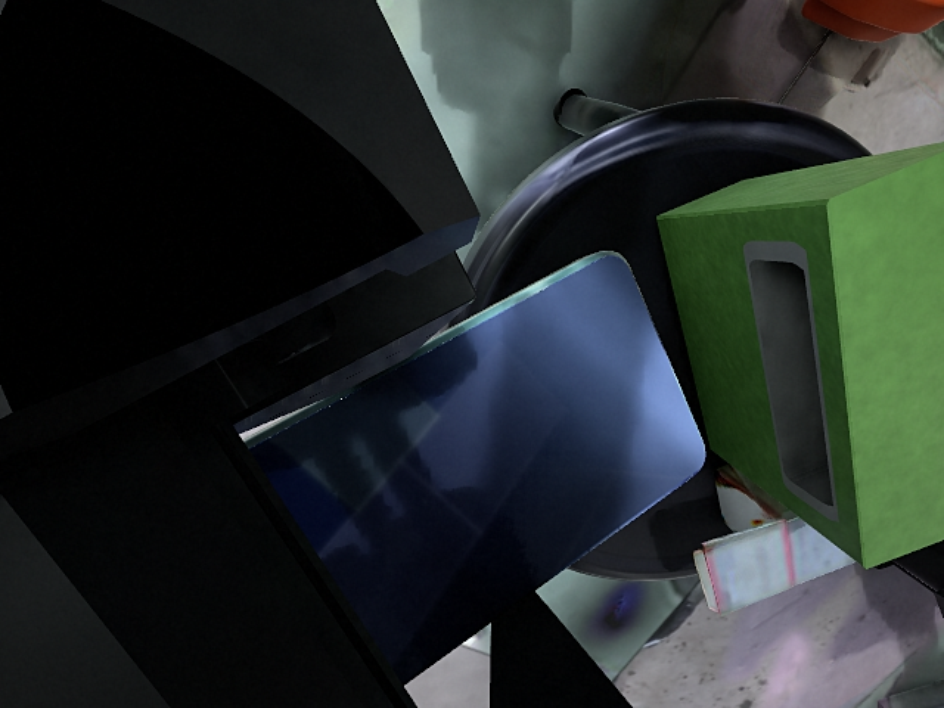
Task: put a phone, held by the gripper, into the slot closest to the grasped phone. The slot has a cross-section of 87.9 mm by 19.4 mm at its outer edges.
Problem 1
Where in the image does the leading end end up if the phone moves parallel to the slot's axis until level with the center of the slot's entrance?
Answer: [755, 317]
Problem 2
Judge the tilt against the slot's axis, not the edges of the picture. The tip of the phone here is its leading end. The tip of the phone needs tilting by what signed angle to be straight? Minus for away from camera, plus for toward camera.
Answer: +10.8°
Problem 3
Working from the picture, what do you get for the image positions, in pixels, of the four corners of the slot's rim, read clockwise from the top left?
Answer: [747, 259], [803, 262], [834, 510], [784, 476]
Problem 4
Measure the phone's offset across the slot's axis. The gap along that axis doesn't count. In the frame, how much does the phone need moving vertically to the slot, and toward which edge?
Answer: 25.6 mm, toward the bottom edge
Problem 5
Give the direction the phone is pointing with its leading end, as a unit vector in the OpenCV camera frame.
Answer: [0.86, -0.48, 0.20]
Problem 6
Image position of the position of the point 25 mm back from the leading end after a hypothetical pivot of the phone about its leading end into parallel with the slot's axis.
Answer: [588, 384]
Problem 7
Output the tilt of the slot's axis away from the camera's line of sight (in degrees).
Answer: 57.4
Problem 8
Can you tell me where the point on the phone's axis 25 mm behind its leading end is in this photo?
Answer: [598, 393]
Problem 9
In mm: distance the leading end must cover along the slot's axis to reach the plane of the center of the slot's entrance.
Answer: 35.1 mm
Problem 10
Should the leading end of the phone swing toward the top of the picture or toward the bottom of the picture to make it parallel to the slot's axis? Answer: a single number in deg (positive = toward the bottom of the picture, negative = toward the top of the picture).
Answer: 10.0
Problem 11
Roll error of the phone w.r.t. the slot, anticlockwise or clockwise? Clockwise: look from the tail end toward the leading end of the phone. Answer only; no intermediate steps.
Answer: anticlockwise
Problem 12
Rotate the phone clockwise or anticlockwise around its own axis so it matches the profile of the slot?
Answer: clockwise
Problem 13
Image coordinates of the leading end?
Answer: [657, 356]
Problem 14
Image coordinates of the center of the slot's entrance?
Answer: [792, 388]
